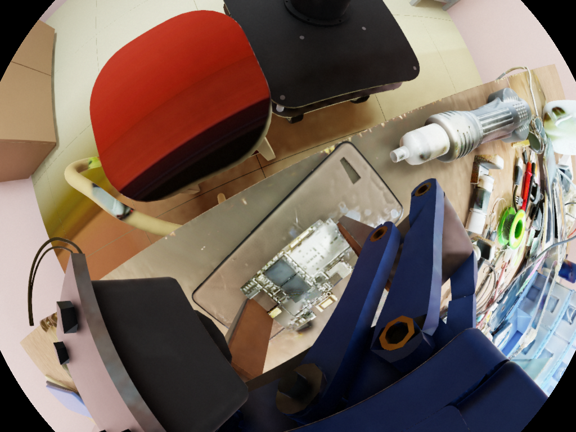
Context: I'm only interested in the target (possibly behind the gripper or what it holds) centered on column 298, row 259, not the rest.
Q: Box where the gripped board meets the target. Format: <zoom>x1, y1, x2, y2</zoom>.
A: <zoom>110, 82, 460, 432</zoom>
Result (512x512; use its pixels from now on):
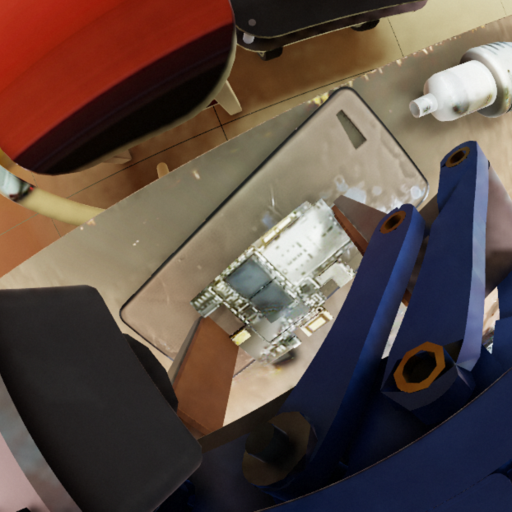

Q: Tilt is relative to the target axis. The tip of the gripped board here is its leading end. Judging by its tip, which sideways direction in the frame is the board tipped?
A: Right

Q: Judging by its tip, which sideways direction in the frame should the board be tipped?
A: Left

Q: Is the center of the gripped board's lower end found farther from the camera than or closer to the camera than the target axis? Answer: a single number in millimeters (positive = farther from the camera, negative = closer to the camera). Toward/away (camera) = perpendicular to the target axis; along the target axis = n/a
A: 3.8

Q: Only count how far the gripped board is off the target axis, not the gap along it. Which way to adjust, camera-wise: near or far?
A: Near.
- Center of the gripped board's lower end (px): (286, 290)
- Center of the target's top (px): (274, 259)
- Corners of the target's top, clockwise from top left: (346, 78), (434, 190), (216, 390), (111, 316)
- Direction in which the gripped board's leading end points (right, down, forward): [0.01, -0.22, 0.98]
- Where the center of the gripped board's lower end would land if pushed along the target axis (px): (277, 266)
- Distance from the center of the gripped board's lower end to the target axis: 3.8 mm
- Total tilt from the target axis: 6.4 degrees
